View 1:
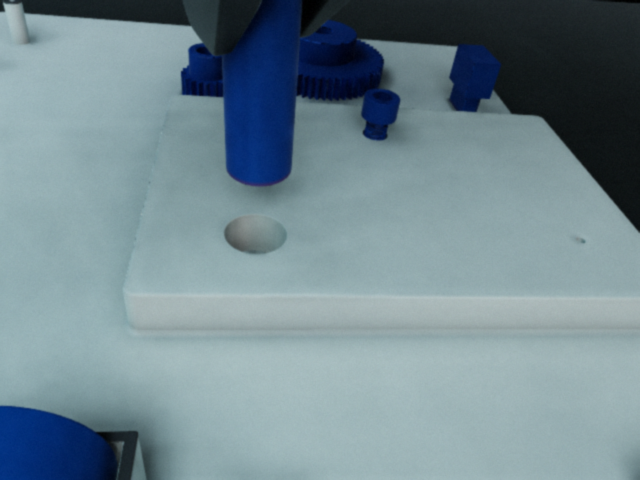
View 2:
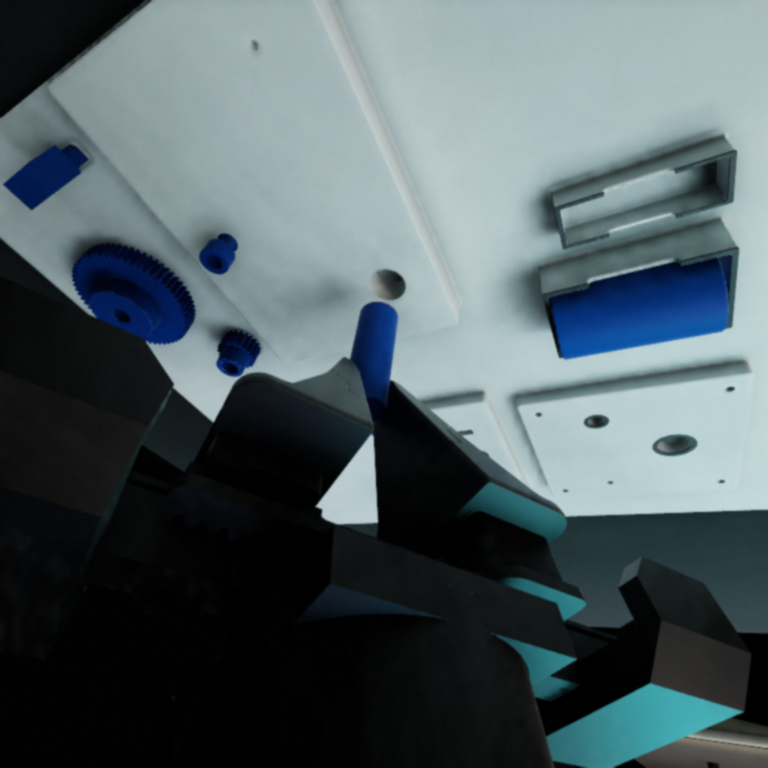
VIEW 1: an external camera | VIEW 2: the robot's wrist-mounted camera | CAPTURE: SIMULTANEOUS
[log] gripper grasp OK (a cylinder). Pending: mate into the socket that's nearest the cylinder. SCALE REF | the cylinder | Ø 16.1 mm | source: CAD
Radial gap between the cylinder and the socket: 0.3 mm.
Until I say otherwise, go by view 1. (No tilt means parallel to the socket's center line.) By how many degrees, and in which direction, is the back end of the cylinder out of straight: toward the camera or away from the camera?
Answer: 3.2°, toward the camera
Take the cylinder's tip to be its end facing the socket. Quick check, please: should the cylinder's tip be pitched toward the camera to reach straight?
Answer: Yes
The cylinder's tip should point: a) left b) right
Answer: a
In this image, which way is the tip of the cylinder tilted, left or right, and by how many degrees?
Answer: Right, 1.5 degrees
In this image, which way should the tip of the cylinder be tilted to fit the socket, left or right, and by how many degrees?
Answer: Left, 1.5 degrees
